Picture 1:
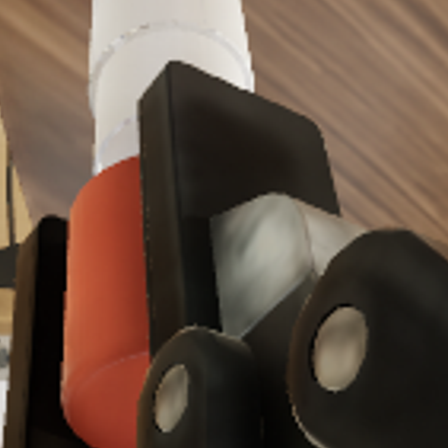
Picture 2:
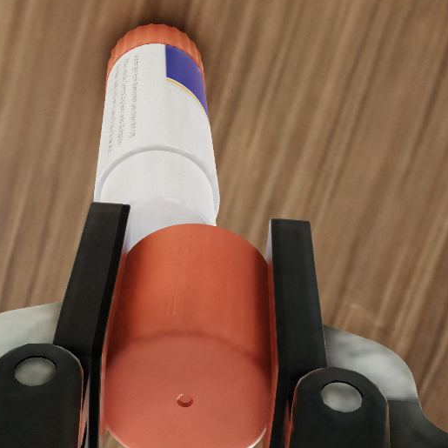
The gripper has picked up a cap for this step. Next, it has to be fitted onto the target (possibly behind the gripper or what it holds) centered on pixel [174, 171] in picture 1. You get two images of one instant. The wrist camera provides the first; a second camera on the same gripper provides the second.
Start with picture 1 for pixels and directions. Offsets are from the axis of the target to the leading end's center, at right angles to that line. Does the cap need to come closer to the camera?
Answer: No.

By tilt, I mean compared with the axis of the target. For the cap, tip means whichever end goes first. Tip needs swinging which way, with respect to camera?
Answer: Away from the camera.
